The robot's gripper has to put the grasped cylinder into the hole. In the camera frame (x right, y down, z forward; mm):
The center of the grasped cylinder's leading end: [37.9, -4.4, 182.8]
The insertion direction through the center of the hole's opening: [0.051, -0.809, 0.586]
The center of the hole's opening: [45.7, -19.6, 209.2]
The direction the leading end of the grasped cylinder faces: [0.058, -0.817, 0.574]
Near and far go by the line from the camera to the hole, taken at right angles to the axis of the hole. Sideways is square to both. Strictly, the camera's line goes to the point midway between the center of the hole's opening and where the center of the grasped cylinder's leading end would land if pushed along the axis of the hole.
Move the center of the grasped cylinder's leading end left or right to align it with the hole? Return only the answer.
right
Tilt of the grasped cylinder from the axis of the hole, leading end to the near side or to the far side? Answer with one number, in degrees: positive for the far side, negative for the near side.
-0.7
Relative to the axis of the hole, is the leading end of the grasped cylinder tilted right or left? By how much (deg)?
0.6° right
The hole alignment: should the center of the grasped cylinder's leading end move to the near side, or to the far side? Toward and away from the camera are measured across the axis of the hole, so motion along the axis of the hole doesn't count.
far side
